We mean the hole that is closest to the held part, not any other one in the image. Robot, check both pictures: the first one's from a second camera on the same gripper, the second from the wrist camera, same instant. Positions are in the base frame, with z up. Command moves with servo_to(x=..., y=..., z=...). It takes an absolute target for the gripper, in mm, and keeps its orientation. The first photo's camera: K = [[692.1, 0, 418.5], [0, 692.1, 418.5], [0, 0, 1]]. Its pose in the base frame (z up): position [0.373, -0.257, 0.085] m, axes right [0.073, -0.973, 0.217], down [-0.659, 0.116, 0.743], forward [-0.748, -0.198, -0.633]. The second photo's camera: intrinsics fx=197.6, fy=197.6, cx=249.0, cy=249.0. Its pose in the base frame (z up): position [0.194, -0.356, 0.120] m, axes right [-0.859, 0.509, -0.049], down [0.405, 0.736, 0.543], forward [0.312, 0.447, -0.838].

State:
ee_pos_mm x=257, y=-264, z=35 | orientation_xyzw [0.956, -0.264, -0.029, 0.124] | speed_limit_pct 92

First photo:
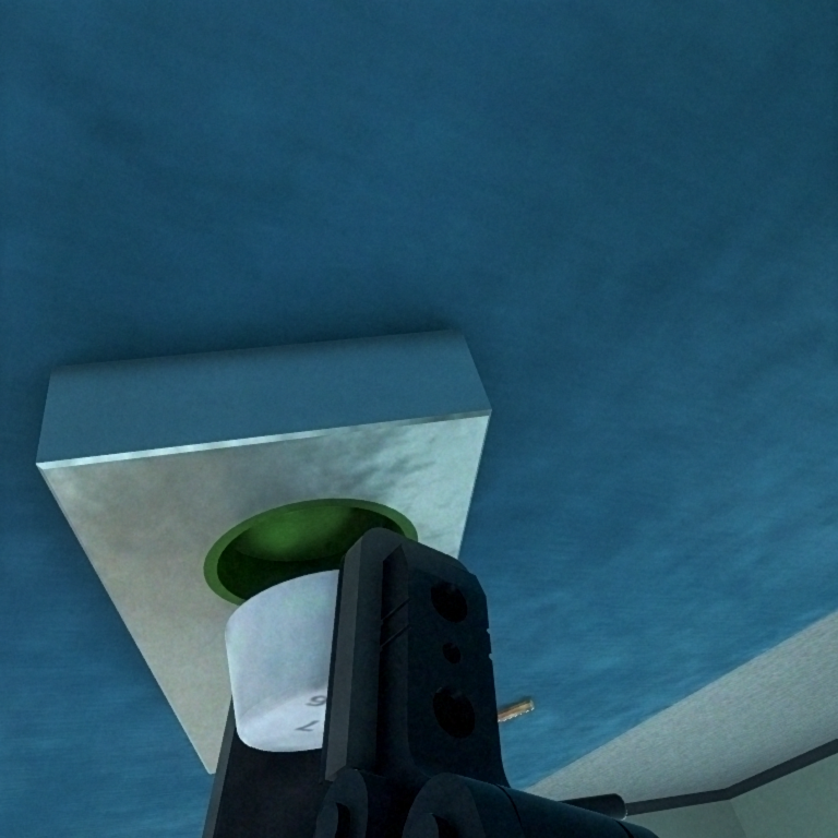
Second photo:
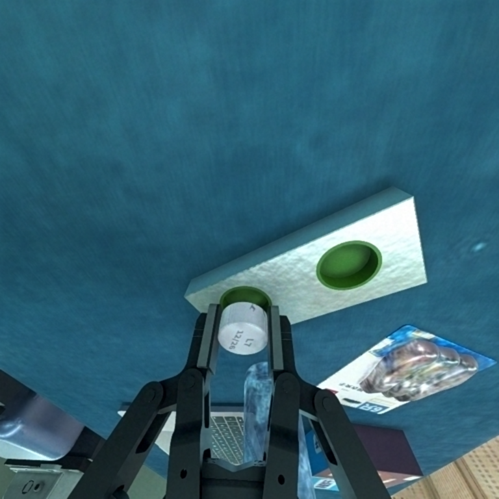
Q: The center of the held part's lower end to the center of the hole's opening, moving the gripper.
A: servo_to(x=257, y=-264, z=24)
